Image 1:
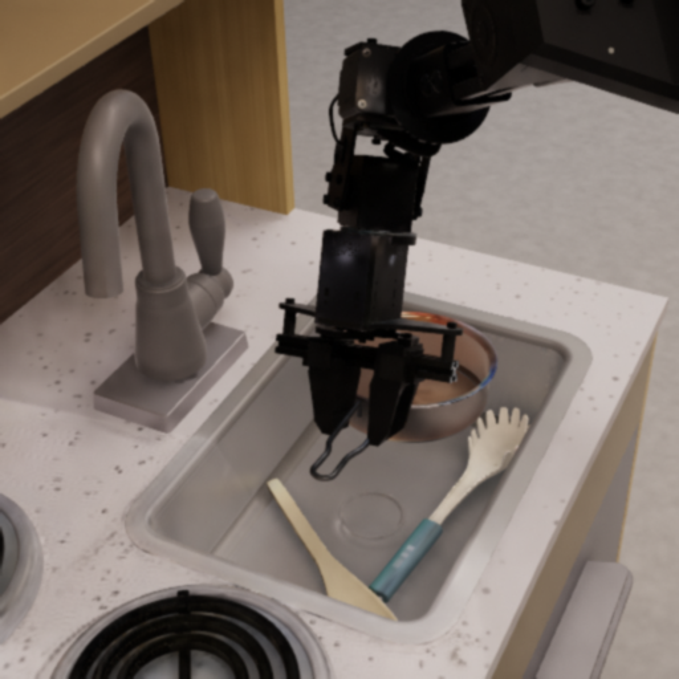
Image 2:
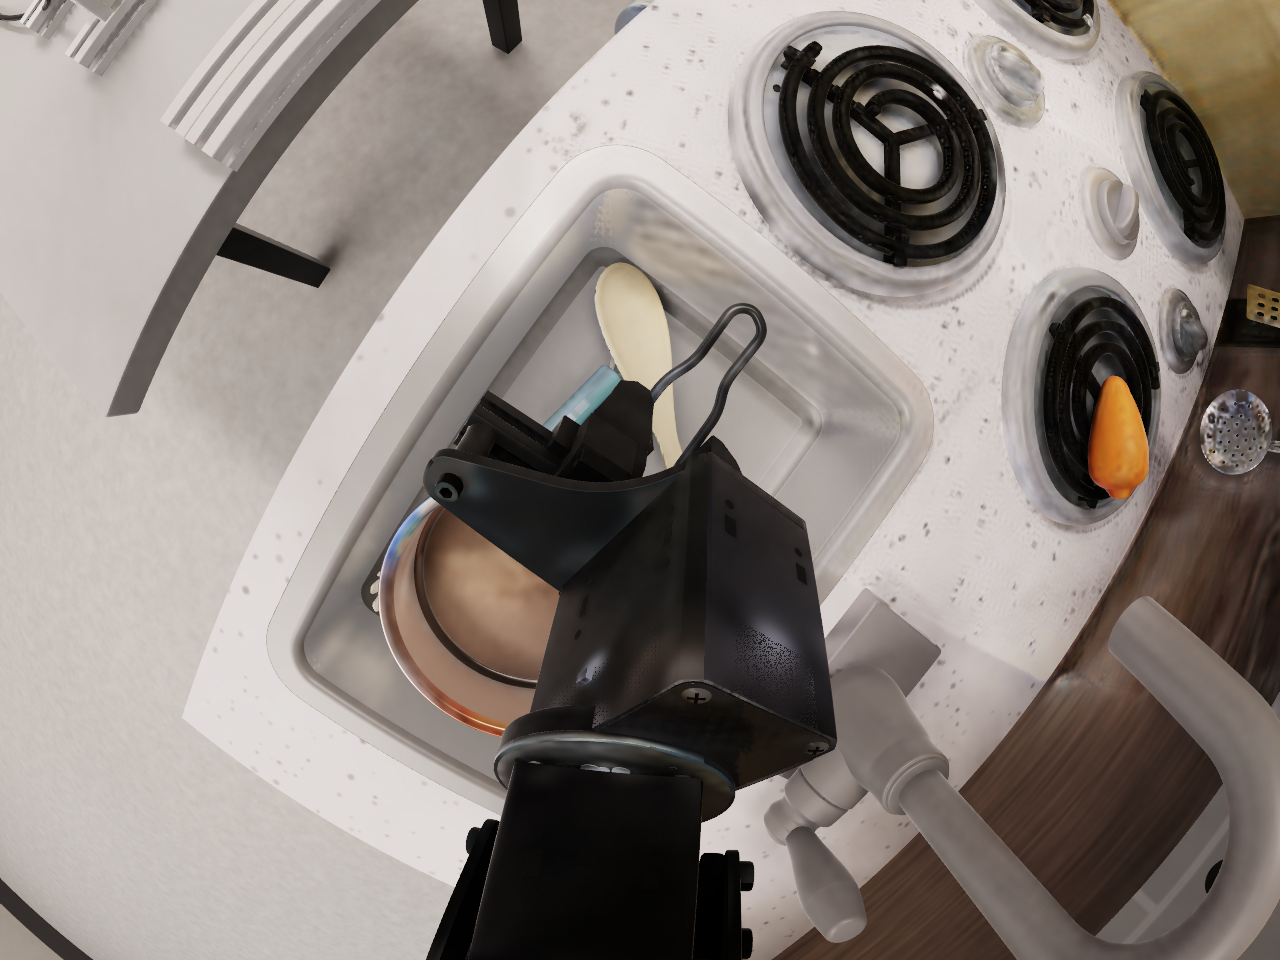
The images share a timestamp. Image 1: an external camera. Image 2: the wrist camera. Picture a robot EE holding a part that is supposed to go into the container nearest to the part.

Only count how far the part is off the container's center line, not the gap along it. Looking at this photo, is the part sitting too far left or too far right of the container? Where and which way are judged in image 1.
It's sitting too far right.

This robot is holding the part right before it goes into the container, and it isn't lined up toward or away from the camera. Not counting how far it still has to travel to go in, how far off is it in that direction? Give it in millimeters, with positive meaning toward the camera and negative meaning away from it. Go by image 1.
-11.1 mm

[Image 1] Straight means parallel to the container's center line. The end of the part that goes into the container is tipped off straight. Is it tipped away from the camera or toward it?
toward

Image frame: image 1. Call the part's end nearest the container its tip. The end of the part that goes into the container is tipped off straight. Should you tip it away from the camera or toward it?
away
